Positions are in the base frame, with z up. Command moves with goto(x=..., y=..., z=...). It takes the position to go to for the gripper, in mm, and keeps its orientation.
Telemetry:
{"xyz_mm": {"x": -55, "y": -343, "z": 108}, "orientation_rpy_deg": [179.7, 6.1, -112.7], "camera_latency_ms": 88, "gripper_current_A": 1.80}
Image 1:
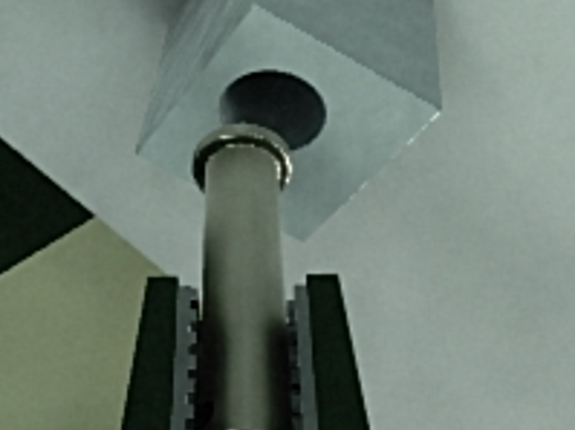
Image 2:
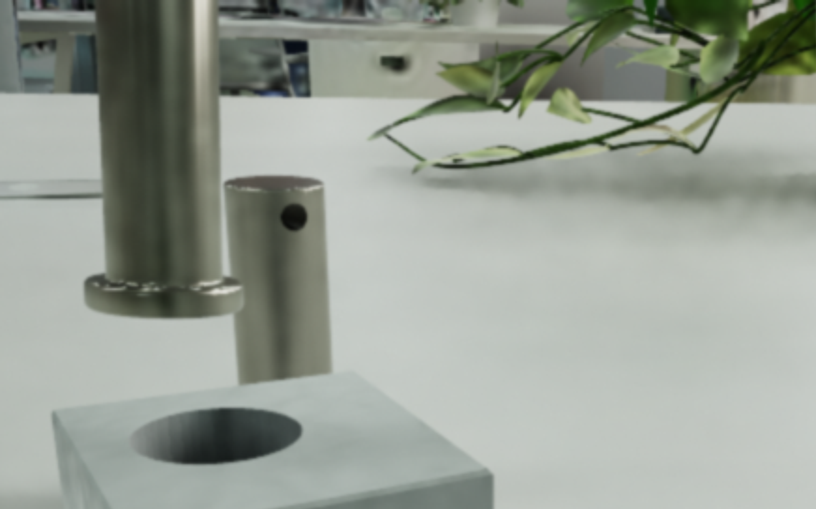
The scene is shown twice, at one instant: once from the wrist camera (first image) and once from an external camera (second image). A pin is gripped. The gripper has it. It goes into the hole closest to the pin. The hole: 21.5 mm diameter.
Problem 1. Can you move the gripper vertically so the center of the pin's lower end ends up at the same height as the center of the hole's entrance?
goto(x=-55, y=-343, z=91)
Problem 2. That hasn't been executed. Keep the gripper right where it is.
goto(x=-55, y=-343, z=108)
